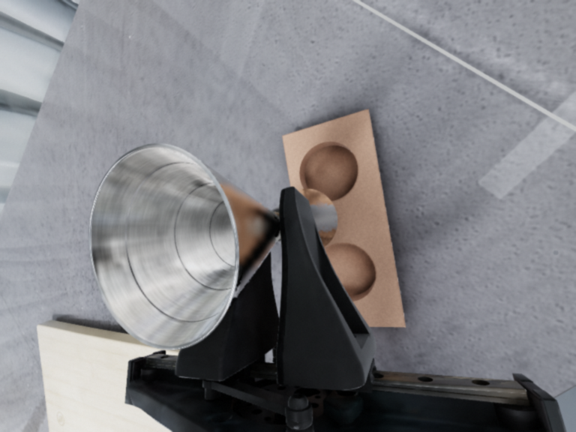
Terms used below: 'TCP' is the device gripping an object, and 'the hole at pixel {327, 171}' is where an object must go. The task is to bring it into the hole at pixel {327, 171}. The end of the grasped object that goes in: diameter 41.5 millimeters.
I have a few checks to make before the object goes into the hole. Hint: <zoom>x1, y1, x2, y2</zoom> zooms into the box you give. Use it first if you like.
<zoom>140, 40, 470, 370</zoom>
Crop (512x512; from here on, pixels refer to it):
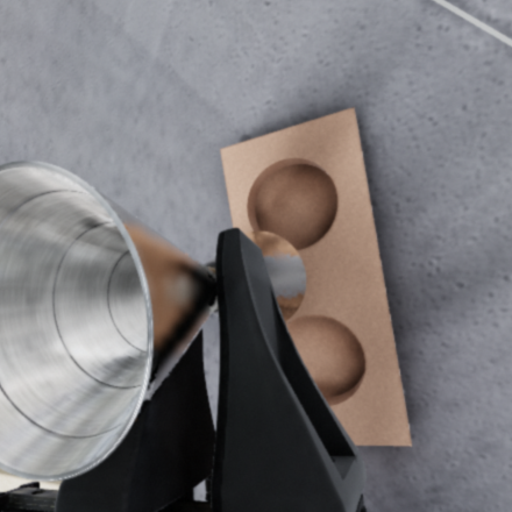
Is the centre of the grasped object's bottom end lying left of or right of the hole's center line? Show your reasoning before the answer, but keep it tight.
Leading end at (257, 280), hole at (290, 204)
Gap along the axis ≈ 33.4 mm
Pushed straight in, it lands at (278, 275)
Its miss has a component of 11.8 px left
Scale that way ≈ 1.97 px/mm
Offset = 11.8 / 1.97 = 6.0 mm
Answer: Left
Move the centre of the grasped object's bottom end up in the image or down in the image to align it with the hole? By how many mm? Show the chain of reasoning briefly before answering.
Leading end at (257, 280), hole at (290, 204)
Gap along the axis ≈ 33.4 mm
Pushed straight in, it lands at (278, 275)
Its miss has a component of 70.8 px down in the image
Scale that way ≈ 2.01 px/mm
Offset = 70.8 / 2.01 = 35.2 mm
Answer: 35.2 mm up
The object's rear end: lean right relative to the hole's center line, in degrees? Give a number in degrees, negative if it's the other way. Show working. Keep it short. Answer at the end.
Leading end at (257, 280)
50 mm back along its center line: (205, 289)
If it were straight, that would be at (205, 291)
The difference has a component of 0.0 px left
At about 3.0 px/mm, that's 0.0 / 3.0 = 0.0 mm
Its rear end leans asin(0.0 / 50) = 0° that way
Answer: 0
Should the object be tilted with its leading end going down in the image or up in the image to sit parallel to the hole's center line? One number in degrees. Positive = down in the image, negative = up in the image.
-1
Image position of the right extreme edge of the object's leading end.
(306, 281)
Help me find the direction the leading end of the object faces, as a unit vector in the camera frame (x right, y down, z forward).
[0.38, -0.04, 0.92]
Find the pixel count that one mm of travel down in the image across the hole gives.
2.0
